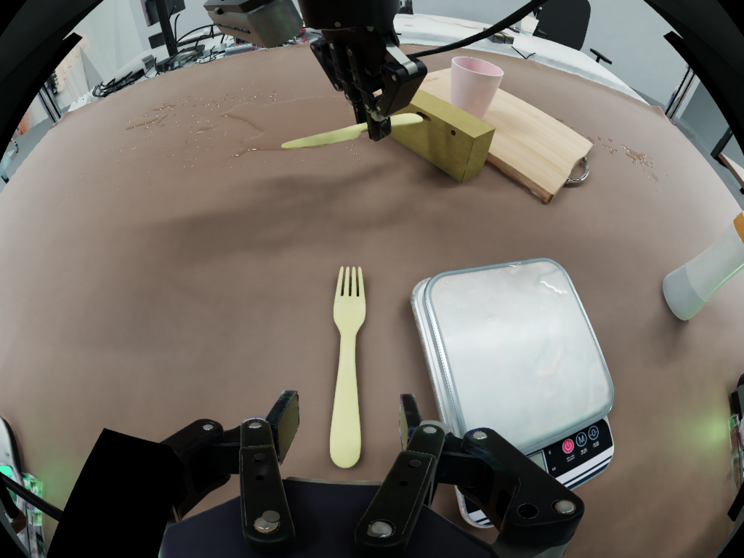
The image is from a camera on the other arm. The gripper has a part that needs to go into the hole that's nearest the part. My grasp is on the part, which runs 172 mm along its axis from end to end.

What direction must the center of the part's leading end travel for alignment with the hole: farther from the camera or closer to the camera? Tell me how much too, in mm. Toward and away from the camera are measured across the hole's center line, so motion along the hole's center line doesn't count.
Farther, 2.6 mm
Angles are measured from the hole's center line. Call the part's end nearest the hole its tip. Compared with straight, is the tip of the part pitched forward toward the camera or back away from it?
The tip is pitched back away from the camera.
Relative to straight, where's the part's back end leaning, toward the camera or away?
It's leaning toward the camera.
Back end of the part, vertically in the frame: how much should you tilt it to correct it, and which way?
7.5°, down
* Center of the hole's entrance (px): [423, 116]
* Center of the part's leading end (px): [420, 117]
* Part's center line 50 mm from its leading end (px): [388, 122]
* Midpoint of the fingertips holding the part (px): [375, 129]
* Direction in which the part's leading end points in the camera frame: [0.75, -0.45, 0.48]
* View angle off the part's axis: 41.7 degrees
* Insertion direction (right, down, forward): [0.76, -0.54, 0.35]
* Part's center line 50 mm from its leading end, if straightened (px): [388, 129]
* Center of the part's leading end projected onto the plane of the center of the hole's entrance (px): [425, 115]
